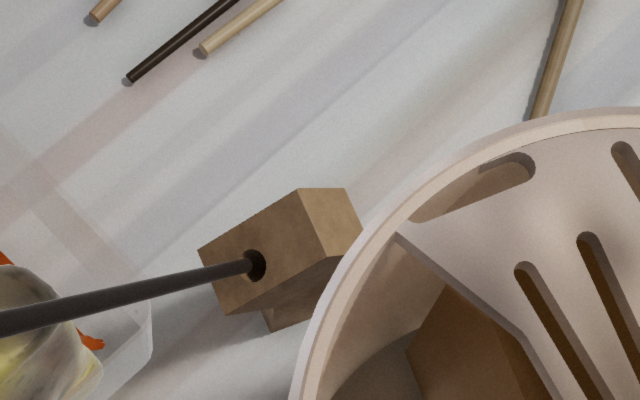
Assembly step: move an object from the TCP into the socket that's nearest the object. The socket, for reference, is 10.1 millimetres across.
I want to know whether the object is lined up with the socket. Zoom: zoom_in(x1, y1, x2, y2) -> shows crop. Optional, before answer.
zoom_in(200, 210, 320, 330)
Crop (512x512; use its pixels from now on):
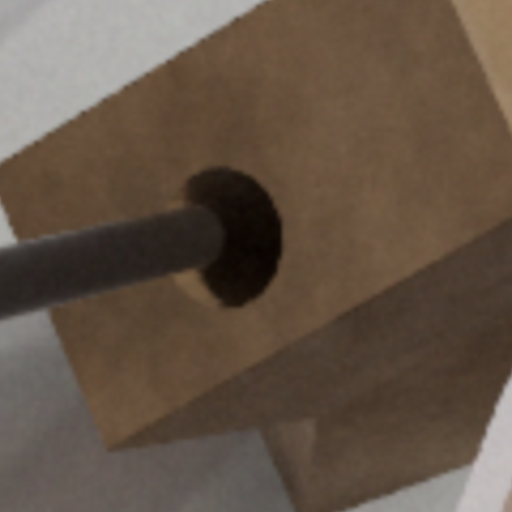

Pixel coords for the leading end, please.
x=199, y=235

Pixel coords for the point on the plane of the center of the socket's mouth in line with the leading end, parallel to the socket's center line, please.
x=261, y=228

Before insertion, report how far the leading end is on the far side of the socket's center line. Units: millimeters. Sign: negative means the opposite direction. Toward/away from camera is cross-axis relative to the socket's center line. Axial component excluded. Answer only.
-3.4

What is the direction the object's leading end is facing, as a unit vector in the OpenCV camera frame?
[0.42, -0.07, 0.90]

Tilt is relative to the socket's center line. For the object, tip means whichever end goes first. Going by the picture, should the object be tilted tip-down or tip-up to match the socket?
tip-down

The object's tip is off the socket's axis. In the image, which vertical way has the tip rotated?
Up

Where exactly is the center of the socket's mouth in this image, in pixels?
x=222, y=238

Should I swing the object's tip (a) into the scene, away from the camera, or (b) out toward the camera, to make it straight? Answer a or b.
b

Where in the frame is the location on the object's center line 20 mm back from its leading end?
x=58, y=269

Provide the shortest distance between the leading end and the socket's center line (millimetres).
3.4 mm
